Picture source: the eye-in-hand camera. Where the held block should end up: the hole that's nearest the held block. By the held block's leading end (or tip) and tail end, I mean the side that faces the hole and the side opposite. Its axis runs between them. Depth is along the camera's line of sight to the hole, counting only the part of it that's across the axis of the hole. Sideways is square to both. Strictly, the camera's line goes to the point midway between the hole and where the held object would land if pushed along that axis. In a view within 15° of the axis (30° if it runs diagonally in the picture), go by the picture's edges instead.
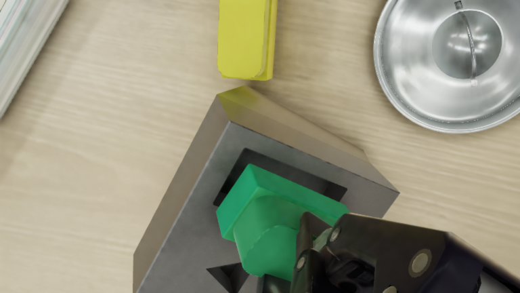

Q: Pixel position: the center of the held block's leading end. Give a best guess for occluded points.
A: [283, 208]
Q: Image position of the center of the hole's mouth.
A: [282, 196]
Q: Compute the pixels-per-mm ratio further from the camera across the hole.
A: 1.5
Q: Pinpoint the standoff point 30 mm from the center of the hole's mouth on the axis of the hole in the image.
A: [302, 231]
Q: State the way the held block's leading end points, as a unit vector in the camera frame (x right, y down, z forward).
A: [-0.24, -0.50, 0.83]
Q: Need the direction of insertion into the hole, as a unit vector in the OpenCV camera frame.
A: [-0.25, -0.44, 0.86]
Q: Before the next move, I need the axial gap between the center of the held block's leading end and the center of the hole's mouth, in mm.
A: 9.6
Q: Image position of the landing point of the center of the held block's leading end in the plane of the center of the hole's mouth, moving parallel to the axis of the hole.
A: [278, 198]
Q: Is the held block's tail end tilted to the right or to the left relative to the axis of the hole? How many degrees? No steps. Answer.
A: 2° left
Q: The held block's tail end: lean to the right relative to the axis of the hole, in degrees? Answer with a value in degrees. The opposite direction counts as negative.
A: -2
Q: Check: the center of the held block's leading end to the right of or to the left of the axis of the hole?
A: Left
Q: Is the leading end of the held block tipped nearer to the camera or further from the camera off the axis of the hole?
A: Nearer
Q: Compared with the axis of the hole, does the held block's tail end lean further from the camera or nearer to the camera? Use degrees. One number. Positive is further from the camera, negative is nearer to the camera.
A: 3
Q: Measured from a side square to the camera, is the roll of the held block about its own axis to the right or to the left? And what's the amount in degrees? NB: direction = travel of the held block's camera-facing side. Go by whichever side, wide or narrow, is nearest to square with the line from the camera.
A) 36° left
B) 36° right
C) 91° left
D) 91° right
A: A
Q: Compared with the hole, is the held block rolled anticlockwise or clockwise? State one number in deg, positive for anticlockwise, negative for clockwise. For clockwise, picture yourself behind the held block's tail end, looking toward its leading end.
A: -3
